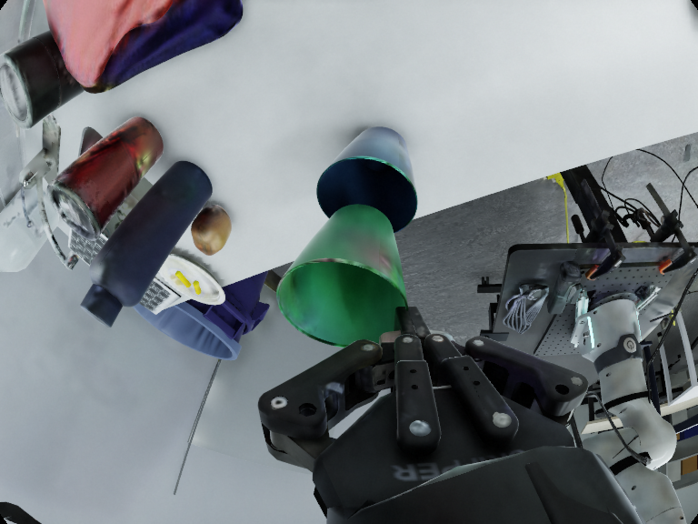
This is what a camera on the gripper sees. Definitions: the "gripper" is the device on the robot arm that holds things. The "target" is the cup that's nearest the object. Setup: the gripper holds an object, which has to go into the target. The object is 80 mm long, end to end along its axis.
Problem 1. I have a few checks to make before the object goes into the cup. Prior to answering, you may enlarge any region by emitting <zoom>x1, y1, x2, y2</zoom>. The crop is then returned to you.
<zoom>240, 100, 540, 400</zoom>
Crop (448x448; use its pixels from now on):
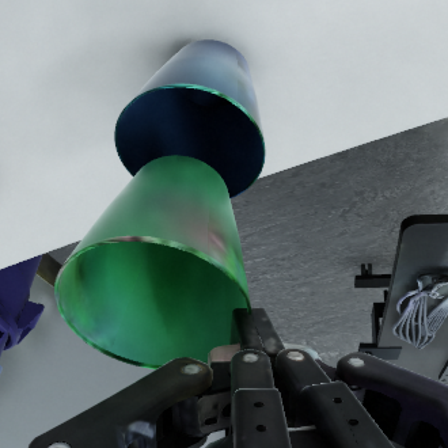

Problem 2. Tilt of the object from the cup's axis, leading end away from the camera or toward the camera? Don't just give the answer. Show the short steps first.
If it were straight, the object would be seen about 47° from end-on
It's seen about 36° from end-on
Its rear end leans 47 - 36 = 11° toward the camera, so its leading end points away from the camera
So: away

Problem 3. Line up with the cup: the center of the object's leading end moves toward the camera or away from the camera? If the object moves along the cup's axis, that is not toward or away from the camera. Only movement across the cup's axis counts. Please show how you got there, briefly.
Leading end at (179, 198), cup at (188, 150)
Gap along the axis ≈ 15.0 mm
Pushed straight in, it lands at (184, 178)
Its miss has a component of 27.6 px away from the camera
Scale that way ≈ 1.37 px/mm
Offset = 27.6 / 1.37 = 20.1 mm
So: toward

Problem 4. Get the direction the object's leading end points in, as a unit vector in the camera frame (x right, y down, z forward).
[0.16, -0.65, 0.74]

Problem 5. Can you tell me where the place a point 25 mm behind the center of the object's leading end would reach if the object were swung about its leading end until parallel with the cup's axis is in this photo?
(169, 234)

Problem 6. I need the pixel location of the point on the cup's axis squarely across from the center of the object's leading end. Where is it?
(182, 170)
